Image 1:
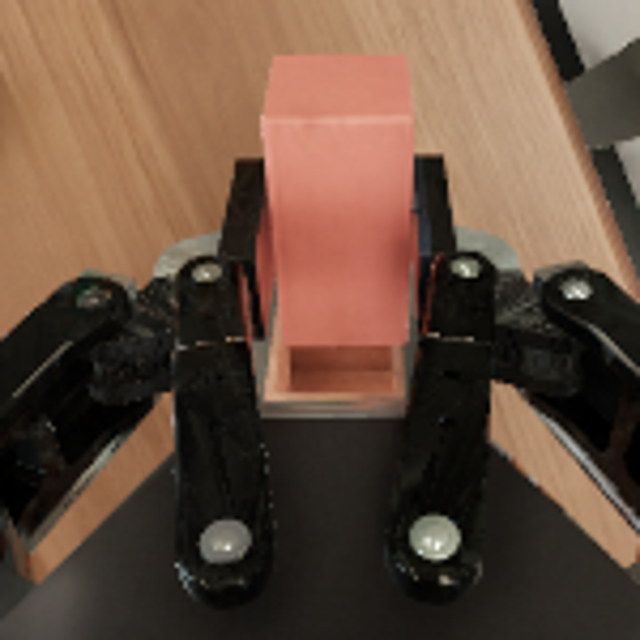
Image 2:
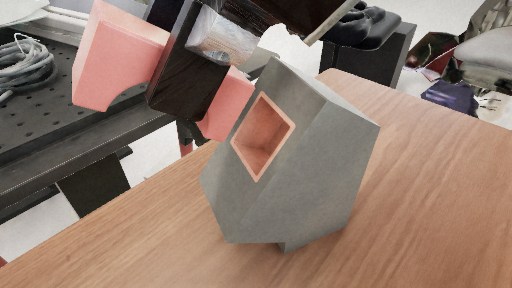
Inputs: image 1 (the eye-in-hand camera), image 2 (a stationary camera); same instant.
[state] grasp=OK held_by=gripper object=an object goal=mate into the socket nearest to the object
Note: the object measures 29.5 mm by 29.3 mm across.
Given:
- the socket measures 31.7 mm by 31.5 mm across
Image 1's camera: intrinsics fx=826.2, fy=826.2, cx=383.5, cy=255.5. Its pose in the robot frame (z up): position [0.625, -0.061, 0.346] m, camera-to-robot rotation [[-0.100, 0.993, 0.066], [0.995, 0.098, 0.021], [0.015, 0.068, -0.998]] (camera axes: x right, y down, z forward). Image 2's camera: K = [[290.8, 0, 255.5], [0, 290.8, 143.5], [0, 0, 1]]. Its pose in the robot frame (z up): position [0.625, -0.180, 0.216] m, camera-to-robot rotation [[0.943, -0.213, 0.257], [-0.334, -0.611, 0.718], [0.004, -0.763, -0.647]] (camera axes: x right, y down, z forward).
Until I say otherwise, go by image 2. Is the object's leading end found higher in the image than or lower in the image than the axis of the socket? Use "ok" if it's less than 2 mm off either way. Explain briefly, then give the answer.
Leading end at x=227, y=100, socket at x=258, y=134
Gap along the axis ≈ 25.4 mm
Pushed straight in, it lands at x=266, y=115
Its miss has a component of 21.0 px toward the top of the picture
Scale that way ≈ 1.91 px/mm
Offset = 21.0 / 1.91 = 11.0 mm
Final answer: higher
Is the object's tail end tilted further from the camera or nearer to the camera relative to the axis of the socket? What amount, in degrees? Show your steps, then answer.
Leading end at x=227, y=100
50 mm back along its center line: x=114, y=59
If it were straight, that would be at x=114, y=59
The difference has a component of 0.1 px further from the camera
At about 0.61 px/mm, that's 0.1 / 0.61 = 0.2 mm
Its tail end leans asin(0.2 / 50) = 0° that way
Final answer: 0°
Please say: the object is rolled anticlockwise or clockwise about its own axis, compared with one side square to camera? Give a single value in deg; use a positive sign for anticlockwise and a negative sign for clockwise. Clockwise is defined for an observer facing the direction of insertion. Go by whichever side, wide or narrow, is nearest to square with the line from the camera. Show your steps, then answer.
Across its leading end, its midline runs from x=213, y=126 to x=242, y=73
Square to the camera, that would run from x=217, y=130 to x=237, y=70
So it's rolled about 18° clockwise
Final answer: -18
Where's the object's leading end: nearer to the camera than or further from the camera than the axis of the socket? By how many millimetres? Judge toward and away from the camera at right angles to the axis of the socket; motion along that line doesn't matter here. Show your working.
Image 2: leading end at x=227, y=100, socket at x=258, y=134
Image 1: leading end at x=345, y=306, socket at x=336, y=350
Let g be the gap along the axis, d the offset away from image 2's camera, and s the offset downward in image 2
s ≈ -11.0 mm
In image 2 it looks 18.7 mm out along the axis: 0.77 g + 0.64 d + 0.03 s = 18.7
In image 1 it looks 2.6 mm across the axis (right is positive): 0.95 d - 0.31 s = 2.6
Solving: g = 25.4 mm, d = -0.9 mm
Final answer: 0.9 mm nearer
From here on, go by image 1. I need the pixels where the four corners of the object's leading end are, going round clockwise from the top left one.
x=289, y=269, x=401, y=268, x=407, y=347, x=281, y=349
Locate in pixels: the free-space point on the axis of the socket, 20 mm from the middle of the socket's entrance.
x=334, y=295
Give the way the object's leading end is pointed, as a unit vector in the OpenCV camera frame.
[-0.01, 0.79, 0.62]
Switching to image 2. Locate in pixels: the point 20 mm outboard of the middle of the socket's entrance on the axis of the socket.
x=228, y=125
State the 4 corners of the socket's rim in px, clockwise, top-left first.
x=261, y=95, x=290, y=127, x=256, y=177, x=233, y=141
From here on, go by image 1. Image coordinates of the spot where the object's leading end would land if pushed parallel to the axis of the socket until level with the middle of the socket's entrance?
x=347, y=378
